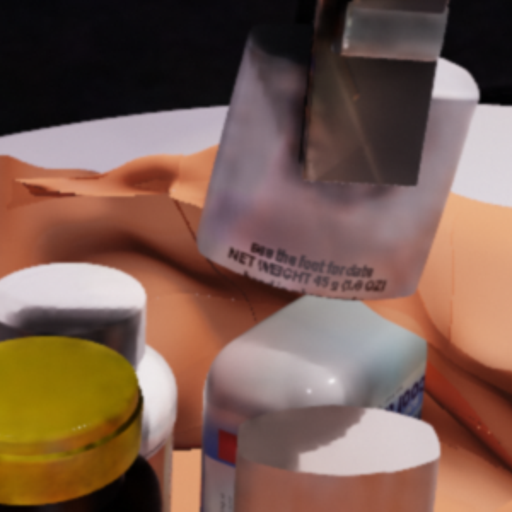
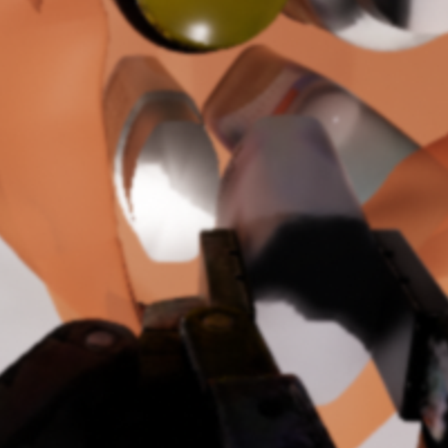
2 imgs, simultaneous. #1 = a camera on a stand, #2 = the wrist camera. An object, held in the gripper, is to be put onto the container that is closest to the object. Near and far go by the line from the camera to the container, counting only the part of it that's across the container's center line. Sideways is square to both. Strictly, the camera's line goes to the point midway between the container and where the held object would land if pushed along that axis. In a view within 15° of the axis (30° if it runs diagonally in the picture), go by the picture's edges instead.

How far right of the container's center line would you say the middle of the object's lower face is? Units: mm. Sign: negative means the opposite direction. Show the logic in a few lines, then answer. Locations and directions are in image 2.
Leading end at (278, 205), container at (176, 194)
Gap along the axis ≈ 30.6 mm
Pushed straight on, it lands at (249, 169)
Its miss has a component of 74.5 px right
Scale that way ≈ 3.7 px/mm
Offset = 74.5 / 3.7 = 20.1 mm
Answer: +20.1
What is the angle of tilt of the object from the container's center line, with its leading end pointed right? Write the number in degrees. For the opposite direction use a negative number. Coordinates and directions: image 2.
+10
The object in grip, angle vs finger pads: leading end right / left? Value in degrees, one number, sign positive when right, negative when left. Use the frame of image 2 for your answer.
0
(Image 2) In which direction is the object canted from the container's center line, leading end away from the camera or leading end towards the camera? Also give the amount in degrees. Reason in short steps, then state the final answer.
If it were straight, the object would be seen about 24° from end-on
It's seen about 30° from end-on
Its rear end leans 30 - 24 = 6° away from the camera, so its leading end points towards the camera
Answer: 6° towards
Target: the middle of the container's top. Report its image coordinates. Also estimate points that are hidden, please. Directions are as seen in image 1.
(338, 438)
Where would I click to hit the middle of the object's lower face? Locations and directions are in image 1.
(307, 257)
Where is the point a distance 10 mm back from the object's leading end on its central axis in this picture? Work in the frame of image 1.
(319, 215)
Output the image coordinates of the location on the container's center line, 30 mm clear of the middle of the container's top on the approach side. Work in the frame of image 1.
(350, 304)
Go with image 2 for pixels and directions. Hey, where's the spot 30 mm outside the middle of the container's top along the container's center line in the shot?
(194, 232)
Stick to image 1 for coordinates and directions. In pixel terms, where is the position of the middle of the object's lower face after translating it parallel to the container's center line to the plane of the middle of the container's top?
(298, 386)
